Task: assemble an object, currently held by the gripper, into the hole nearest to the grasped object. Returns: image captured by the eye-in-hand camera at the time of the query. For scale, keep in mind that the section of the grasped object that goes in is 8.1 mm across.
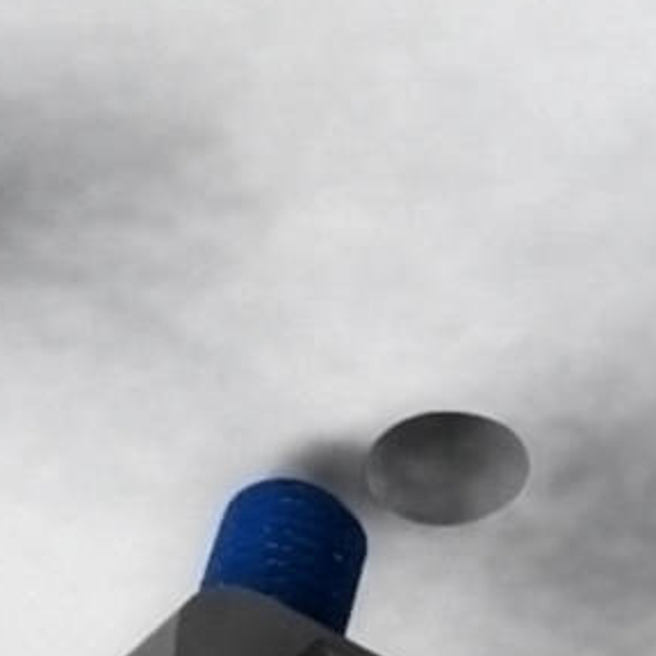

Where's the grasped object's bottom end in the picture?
[295, 533]
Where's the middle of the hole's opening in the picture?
[447, 470]
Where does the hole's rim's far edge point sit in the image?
[447, 526]
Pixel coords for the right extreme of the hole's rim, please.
[528, 468]
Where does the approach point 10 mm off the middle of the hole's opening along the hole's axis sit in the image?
[454, 606]
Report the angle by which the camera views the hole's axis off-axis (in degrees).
46°
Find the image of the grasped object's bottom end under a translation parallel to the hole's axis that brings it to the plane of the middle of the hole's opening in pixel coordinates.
[295, 470]
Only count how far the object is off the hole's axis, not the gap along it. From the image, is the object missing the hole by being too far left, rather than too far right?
Yes
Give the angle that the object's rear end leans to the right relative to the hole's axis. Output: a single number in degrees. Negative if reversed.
-10
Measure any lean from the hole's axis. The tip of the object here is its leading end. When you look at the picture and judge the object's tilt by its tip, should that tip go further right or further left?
The tip should go further left.
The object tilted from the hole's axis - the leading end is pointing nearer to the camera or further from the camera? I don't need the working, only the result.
further
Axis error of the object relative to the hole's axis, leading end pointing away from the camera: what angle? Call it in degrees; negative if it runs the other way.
8
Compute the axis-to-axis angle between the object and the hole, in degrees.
13°
